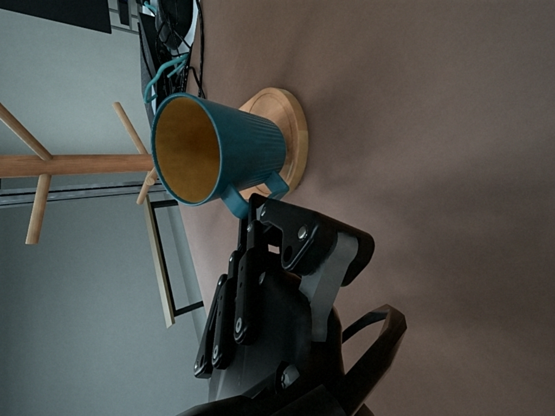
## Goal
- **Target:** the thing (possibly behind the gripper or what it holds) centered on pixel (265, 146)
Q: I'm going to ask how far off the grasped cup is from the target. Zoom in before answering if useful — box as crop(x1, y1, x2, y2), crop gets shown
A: crop(160, 10, 480, 330)
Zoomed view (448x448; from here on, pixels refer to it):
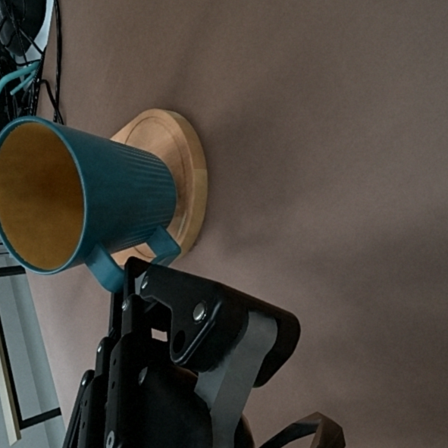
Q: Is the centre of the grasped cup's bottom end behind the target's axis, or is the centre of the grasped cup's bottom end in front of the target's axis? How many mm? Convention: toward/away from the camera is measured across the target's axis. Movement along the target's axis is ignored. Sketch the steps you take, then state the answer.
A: Leading end at [139, 197], target at [147, 191]
Gap along the axis ≈ 26.0 mm
Pushed straight on, it lands at [167, 197]
Its miss has a component of 19.4 px toward the viewer
Scale that way ≈ 0.63 px/mm
Offset = 19.4 / 0.63 = 30.8 mm
Answer: 30.8 mm in front
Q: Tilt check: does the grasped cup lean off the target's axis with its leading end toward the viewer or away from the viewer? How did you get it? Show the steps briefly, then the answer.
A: If it were straight, the grasped cup would be seen about 60° from end-on
It's seen about 36° from end-on
Its back end leans 60 - 36 = 24° toward the viewer, so its leading end points away from the viewer
Answer: Away
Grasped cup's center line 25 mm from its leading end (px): [119, 198]
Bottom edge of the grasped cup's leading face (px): [140, 241]
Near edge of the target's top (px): [190, 190]
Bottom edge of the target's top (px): [148, 257]
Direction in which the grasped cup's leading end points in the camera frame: [0.52, -0.22, 0.82]
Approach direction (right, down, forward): [0.82, -0.14, 0.55]
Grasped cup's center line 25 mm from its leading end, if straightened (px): [110, 198]
